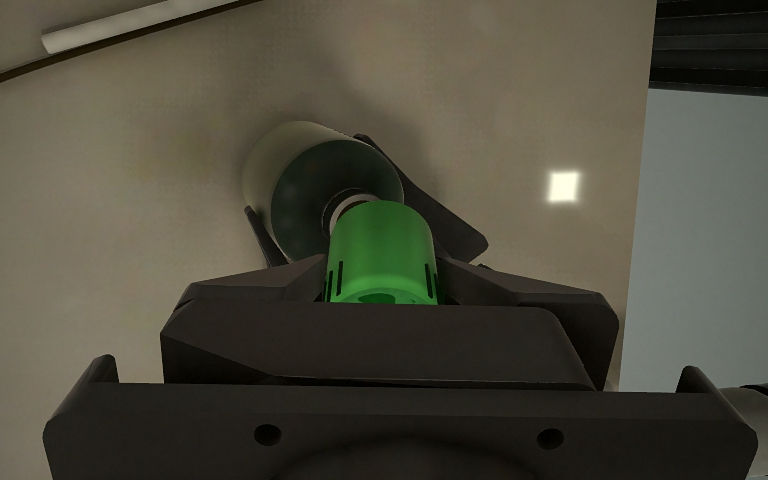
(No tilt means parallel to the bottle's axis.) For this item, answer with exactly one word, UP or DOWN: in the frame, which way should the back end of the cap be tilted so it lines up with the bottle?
UP
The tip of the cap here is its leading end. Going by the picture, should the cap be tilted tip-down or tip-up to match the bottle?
tip-down
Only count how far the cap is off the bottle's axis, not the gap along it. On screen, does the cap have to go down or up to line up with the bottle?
Up
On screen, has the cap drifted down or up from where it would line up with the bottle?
Down
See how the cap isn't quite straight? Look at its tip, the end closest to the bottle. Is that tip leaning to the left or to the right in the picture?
Right
